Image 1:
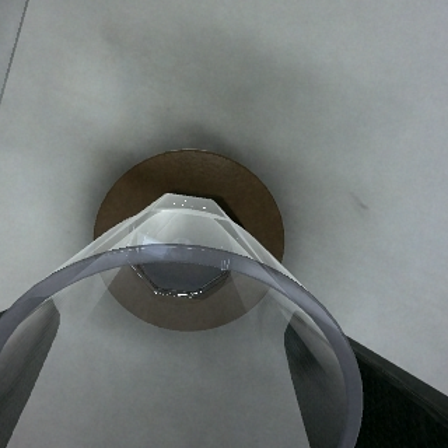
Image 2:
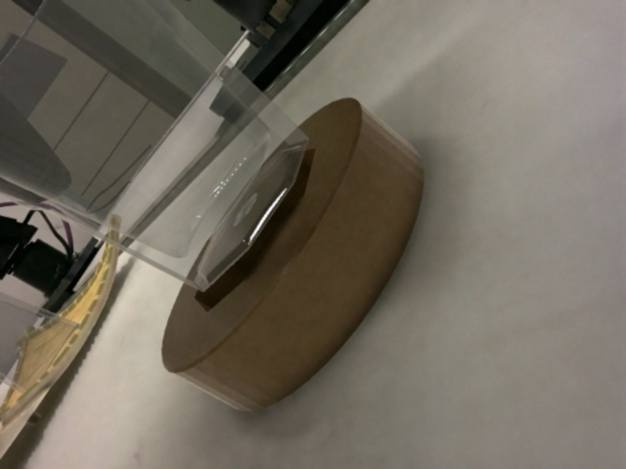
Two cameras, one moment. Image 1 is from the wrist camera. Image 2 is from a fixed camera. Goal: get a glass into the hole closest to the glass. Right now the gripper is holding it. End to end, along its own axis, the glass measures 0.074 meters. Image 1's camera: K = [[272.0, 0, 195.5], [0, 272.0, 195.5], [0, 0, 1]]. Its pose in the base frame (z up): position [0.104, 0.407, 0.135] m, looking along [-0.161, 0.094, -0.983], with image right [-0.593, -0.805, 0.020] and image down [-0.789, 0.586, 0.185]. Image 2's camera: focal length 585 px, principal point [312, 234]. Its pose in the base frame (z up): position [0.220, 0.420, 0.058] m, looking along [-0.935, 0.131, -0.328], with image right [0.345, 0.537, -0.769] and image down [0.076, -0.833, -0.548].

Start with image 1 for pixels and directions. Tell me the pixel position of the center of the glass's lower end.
[181, 248]

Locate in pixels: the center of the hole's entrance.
[189, 246]

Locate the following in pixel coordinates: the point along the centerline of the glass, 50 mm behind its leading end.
[176, 328]

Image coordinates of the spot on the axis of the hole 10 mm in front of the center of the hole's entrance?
[189, 256]

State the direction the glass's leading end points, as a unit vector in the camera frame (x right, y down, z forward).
[-0.02, -0.22, 0.98]

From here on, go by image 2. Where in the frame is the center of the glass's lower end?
[249, 212]

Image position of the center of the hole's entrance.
[252, 226]

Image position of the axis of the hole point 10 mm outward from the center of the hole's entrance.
[221, 204]

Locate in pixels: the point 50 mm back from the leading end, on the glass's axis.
[78, 90]

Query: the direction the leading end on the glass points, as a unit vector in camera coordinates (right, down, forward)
[0.77, 0.56, 0.30]

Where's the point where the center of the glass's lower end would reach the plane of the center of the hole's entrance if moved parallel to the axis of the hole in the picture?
[259, 219]

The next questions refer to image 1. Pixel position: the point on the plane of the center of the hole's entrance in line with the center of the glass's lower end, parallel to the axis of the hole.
[182, 245]

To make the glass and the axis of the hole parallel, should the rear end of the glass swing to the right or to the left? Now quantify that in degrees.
0 degrees

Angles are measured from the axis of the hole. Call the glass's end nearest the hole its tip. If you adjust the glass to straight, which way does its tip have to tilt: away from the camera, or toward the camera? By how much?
Away from the camera, 2 degrees

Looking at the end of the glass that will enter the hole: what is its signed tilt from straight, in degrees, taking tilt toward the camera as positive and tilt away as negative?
2°

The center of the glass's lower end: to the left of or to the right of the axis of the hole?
left

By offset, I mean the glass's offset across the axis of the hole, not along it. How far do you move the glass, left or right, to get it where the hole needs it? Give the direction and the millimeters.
3.3 mm right

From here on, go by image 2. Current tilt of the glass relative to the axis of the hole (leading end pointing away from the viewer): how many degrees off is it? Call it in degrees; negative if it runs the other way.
-2

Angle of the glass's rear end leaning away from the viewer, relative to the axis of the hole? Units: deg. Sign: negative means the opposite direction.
2

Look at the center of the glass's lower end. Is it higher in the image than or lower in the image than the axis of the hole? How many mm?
higher, 2.4 mm

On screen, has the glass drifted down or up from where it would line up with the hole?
Up
